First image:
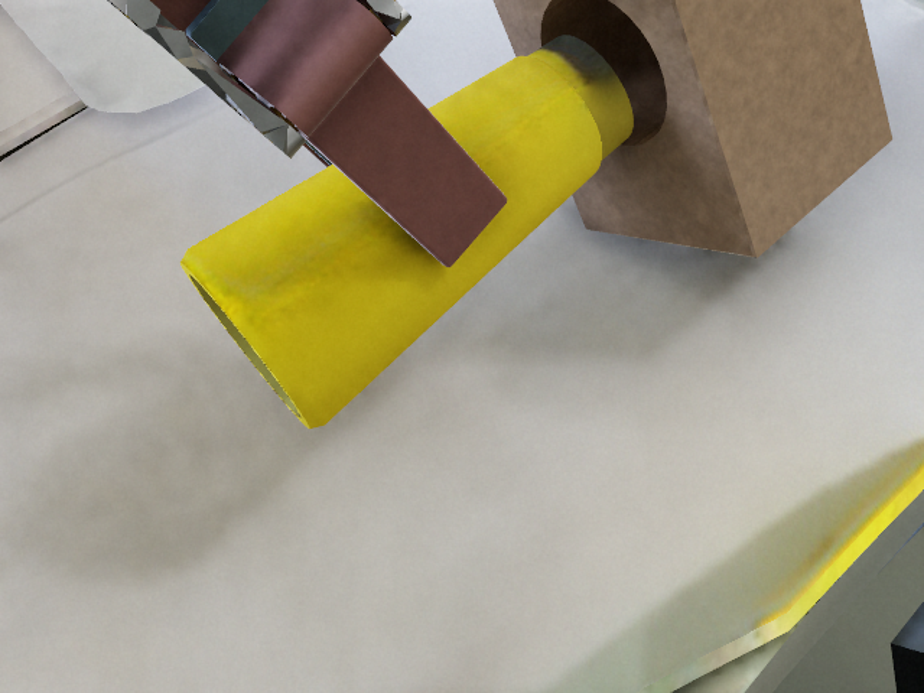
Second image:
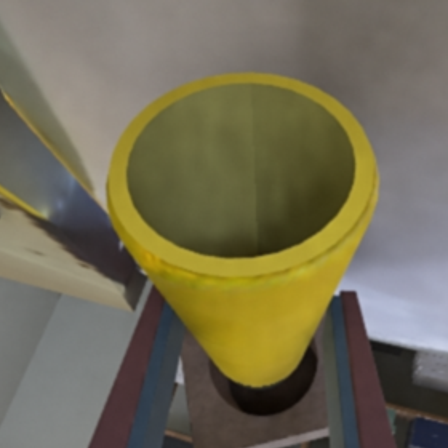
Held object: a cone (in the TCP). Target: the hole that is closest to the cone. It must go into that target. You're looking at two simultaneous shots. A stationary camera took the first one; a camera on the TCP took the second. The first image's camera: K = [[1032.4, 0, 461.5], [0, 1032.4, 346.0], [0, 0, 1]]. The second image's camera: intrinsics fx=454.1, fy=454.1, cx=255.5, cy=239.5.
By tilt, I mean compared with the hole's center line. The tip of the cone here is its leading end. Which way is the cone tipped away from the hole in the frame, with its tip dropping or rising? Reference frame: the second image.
dropping
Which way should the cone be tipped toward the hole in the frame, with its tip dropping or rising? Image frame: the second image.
rising
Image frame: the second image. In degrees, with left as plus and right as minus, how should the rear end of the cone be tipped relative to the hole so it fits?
+6°
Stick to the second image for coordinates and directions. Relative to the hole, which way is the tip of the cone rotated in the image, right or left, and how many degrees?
Left, 6 degrees
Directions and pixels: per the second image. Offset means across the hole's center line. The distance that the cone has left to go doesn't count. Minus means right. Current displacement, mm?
0.8 mm
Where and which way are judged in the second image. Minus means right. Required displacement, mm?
-0.8 mm
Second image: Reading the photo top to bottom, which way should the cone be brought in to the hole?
Toward the bottom
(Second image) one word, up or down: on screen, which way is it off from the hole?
up
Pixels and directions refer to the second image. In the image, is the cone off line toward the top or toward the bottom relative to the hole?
Toward the top
